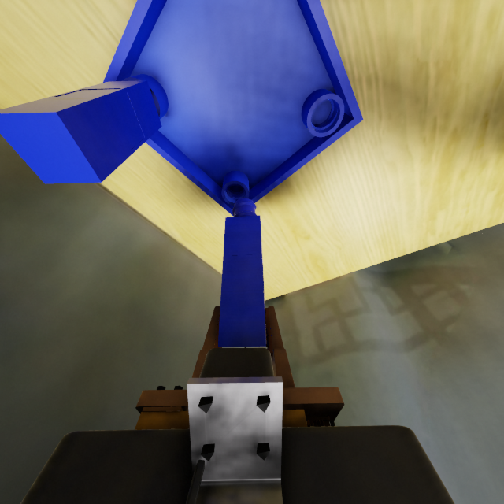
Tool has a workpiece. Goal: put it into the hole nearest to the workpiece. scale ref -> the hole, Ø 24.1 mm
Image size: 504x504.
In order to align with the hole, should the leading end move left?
Yes
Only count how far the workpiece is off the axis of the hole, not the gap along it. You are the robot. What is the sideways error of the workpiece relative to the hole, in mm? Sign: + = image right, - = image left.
+10.4 mm
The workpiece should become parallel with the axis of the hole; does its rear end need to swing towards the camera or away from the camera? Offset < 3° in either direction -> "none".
Towards
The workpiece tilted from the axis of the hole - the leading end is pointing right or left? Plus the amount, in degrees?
Left, 1°
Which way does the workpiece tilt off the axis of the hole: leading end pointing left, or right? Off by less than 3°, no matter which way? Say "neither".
neither
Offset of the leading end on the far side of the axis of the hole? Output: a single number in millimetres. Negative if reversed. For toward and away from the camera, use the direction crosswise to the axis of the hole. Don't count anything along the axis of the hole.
-11.3
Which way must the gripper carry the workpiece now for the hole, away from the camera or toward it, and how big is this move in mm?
Away from the camera, 11.3 mm.
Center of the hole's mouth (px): (235, 193)
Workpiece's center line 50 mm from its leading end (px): (244, 250)
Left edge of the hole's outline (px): (224, 193)
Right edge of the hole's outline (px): (246, 194)
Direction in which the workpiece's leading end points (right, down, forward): [-0.02, -0.89, 0.46]
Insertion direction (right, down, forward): [-0.02, -0.74, 0.68]
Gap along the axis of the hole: 39.1 mm
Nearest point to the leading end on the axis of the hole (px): (233, 214)
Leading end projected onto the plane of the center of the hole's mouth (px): (245, 185)
